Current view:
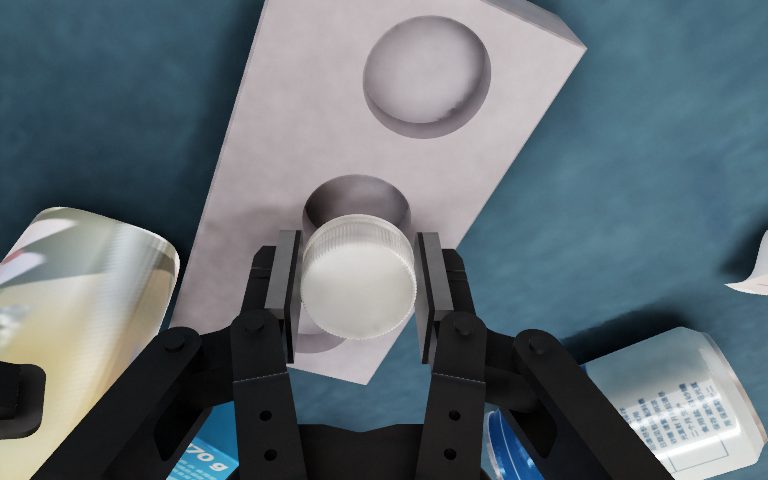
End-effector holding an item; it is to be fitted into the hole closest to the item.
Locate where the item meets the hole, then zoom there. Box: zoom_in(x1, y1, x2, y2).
zoom_in(230, 170, 440, 380)
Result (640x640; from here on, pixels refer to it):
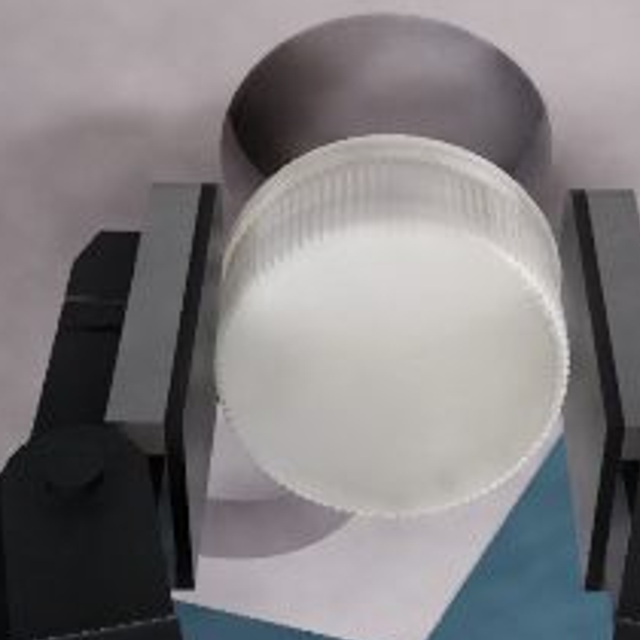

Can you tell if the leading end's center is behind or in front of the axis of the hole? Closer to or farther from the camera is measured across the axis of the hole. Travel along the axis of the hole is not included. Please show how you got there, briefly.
Leading end at (391, 288), hole at (387, 154)
Gap along the axis ≈ 16.5 mm
Pushed straight in, it lands at (390, 194)
Its miss has a component of 39.7 px away from the viewer
Scale that way ≈ 6.96 px/mm
Offset = 39.7 / 6.96 = 5.7 mm
Final answer: Behind

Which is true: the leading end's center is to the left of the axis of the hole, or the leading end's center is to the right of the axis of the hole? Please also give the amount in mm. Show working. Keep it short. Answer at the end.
Leading end at (391, 288), hole at (387, 154)
Gap along the axis ≈ 16.5 mm
Pushed straight in, it lands at (390, 194)
Its miss has a component of 2.8 px to the right
Scale that way ≈ 8.75 px/mm
Offset = 2.8 / 8.75 = 0.3 mm
Final answer: Right, 0.3 mm

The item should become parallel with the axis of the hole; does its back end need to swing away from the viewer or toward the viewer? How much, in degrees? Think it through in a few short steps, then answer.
Leading end at (391, 288)
10 mm back along its center line: (392, 336)
If it were straight, that would be at (391, 352)
The difference has a component of 13.8 px toward the viewer
At about 7.13 px/mm, that's 13.8 / 7.13 = 1.9 mm
Its back end leans asin(1.9 / 10) = 11° that way, so its leading end points away from the viewer
Final answer: Away, 11°

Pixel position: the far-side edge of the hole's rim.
(388, 280)

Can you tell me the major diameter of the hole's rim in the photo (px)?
331 px

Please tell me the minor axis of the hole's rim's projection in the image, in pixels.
265 px

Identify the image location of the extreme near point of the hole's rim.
(386, 12)

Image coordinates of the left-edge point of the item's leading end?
(218, 290)

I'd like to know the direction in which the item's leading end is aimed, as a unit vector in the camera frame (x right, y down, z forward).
[-0.05, -0.46, 0.89]

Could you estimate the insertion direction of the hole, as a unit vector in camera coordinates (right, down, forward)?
[-0.04, -0.62, 0.78]
